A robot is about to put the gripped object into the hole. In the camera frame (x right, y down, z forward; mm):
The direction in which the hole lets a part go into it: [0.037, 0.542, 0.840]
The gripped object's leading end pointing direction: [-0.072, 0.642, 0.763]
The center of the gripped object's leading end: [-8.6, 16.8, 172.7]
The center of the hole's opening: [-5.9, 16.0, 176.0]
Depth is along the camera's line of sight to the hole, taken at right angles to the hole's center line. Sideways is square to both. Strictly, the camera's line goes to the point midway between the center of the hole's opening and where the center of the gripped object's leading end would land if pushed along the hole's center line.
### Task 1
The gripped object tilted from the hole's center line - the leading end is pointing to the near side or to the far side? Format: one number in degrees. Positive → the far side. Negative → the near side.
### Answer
-6
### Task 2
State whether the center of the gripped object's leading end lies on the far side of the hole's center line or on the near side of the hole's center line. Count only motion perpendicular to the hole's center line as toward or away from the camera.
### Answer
Near side
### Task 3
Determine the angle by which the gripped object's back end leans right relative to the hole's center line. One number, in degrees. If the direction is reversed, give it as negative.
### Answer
7
